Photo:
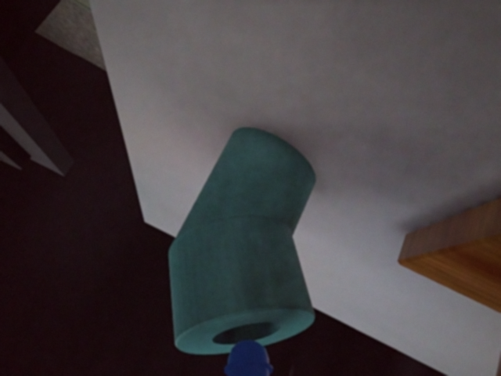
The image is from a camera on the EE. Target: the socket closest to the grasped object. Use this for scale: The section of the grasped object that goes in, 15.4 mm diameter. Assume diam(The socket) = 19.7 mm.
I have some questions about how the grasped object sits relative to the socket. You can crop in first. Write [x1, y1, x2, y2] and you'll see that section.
[170, 226, 320, 376]
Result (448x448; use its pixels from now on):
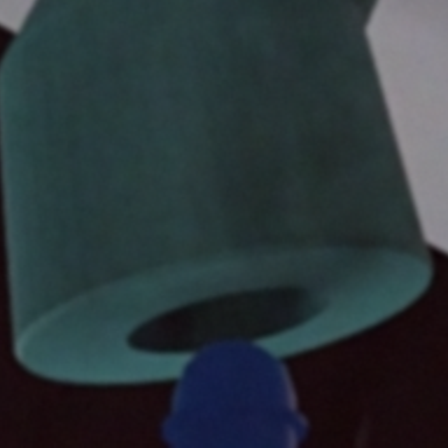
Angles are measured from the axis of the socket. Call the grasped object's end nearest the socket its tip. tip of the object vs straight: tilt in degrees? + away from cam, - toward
+10°
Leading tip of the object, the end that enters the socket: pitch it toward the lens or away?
Toward the lens
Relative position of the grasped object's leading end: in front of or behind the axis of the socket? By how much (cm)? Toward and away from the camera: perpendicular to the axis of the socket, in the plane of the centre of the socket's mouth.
0.0 cm
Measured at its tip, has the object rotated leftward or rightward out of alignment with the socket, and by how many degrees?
Rightward, 9°
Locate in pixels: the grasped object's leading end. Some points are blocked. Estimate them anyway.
(233, 355)
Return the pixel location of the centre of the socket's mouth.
(229, 322)
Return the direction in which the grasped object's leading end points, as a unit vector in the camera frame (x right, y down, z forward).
[-0.02, -0.71, 0.70]
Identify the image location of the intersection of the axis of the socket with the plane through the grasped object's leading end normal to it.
(235, 355)
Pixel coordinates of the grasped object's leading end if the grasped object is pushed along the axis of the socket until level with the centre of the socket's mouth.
(227, 322)
